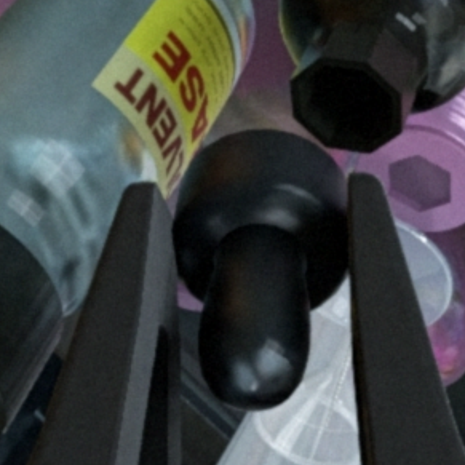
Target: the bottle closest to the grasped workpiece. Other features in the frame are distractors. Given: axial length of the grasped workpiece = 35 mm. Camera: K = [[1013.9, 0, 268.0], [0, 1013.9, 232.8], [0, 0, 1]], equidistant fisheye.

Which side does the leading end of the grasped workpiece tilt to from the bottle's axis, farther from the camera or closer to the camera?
Farther
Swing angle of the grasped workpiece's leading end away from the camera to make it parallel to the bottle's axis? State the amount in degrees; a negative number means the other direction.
-15
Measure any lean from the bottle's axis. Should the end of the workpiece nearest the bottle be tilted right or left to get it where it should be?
right
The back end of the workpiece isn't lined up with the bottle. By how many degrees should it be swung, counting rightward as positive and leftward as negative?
-12°
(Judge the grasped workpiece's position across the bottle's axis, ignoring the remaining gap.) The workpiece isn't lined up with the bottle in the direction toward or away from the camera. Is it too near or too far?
Too far
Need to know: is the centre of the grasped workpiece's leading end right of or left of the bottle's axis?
Left
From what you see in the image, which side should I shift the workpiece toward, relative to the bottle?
The right
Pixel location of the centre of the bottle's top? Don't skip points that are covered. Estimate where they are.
[345, 106]
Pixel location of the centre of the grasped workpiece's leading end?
[264, 199]
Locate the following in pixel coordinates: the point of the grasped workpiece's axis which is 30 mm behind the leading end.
[253, 358]
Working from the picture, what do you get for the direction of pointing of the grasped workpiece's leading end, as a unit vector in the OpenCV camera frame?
[0.04, -0.58, 0.82]
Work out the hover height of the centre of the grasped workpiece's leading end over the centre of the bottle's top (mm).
19.9 mm
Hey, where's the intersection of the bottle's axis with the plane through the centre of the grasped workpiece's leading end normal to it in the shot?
[303, 200]
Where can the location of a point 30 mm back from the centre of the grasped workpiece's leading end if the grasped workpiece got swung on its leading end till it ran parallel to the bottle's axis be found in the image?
[176, 381]
